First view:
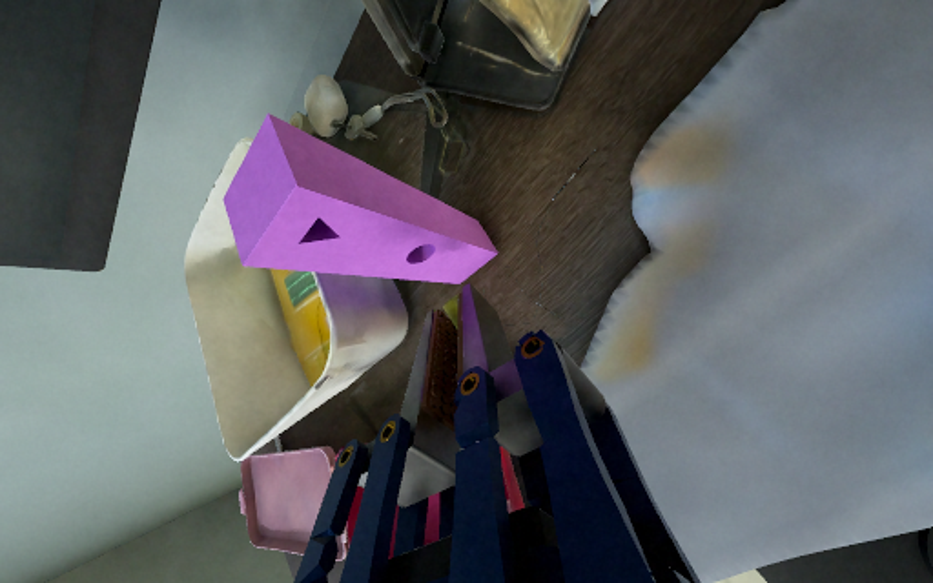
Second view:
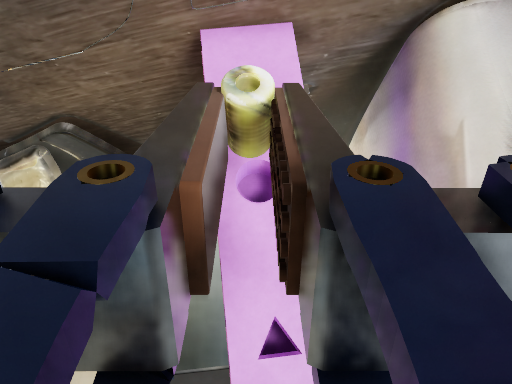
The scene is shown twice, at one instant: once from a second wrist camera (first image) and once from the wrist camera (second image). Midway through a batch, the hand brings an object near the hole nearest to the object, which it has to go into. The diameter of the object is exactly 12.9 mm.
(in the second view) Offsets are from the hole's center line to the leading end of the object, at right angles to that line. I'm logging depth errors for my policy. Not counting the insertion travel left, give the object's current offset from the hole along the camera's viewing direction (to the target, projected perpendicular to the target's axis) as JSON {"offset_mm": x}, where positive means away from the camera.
{"offset_mm": 1.5}
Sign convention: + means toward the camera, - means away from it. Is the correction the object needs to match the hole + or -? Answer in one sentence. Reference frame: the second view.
The correction is +.
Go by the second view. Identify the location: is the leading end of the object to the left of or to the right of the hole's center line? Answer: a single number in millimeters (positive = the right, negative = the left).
-3.1
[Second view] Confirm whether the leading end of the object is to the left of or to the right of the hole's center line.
Left
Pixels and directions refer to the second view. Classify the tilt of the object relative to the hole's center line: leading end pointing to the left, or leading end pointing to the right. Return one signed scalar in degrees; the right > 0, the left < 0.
1
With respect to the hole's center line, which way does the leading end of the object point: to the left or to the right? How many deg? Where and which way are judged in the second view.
1° right
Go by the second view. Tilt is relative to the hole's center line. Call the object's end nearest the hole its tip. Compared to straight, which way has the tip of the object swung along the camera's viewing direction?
Toward the camera
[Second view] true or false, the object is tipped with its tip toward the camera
true
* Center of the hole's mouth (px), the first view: [421, 254]
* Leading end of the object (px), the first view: [453, 298]
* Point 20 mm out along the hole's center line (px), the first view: [438, 286]
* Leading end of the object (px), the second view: [249, 140]
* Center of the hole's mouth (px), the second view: [258, 180]
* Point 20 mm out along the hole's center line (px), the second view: [259, 158]
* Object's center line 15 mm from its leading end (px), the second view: [248, 105]
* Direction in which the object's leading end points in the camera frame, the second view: [0.00, 0.49, 0.87]
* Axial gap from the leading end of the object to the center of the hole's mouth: 28.9 mm
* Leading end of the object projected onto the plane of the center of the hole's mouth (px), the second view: [249, 176]
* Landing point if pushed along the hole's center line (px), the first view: [427, 251]
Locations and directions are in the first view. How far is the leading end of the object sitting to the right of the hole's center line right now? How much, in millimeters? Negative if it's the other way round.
3.4
